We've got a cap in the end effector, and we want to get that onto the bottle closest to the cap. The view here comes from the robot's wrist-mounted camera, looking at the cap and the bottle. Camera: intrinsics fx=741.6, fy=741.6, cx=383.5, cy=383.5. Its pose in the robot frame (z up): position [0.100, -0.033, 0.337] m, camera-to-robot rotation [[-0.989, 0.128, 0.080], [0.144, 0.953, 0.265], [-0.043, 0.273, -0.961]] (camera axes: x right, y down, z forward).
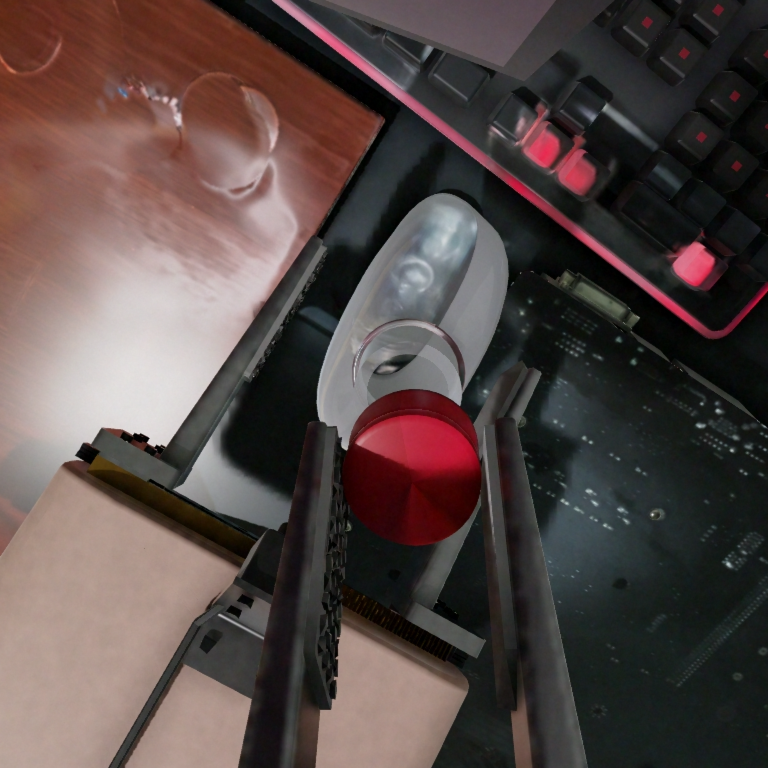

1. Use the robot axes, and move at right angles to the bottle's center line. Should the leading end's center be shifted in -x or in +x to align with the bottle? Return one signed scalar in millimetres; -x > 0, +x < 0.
0.2
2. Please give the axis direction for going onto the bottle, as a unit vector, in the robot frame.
[0.00, 0.00, -1.00]
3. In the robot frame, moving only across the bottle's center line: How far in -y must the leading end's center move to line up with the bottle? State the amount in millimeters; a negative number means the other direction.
13.1
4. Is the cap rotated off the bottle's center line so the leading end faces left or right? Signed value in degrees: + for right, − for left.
1
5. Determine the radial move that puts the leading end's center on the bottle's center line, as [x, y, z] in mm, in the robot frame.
[-0.2, -13.1, 0.0]
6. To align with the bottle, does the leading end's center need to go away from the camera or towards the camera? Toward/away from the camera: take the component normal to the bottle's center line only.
Towards
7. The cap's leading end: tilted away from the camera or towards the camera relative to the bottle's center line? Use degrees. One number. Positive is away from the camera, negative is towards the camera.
0
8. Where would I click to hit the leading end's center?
[414, 451]
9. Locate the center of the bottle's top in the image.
[407, 394]
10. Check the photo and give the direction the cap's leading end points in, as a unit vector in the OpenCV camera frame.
[0.06, -0.27, 0.96]
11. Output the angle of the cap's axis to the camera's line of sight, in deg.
21
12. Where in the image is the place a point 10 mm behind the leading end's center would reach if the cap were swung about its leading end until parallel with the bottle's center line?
[414, 468]
